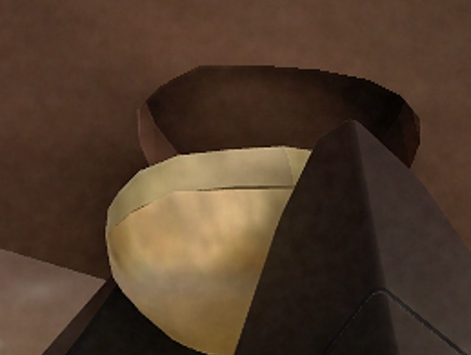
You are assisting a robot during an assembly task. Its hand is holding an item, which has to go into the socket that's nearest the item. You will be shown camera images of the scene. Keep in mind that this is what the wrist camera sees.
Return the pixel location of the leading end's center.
(240, 210)
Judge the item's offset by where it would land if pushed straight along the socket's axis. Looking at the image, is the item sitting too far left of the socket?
Yes
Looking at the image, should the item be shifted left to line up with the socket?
No
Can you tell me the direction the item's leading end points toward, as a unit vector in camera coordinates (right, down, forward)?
[-0.15, -0.78, 0.61]
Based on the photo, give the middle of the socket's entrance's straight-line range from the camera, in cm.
9.3 cm
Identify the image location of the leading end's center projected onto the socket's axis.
(278, 204)
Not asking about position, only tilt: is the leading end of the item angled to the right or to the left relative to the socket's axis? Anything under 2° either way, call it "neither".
left
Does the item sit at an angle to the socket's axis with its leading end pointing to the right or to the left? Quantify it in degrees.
left, 4.5°
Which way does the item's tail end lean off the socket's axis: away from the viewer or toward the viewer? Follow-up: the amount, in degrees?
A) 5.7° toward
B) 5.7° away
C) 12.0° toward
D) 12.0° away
B
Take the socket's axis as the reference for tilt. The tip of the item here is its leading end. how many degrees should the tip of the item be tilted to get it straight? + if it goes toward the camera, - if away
-5.7°
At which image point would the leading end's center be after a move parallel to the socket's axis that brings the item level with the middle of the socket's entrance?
(237, 160)
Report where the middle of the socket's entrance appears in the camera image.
(273, 154)
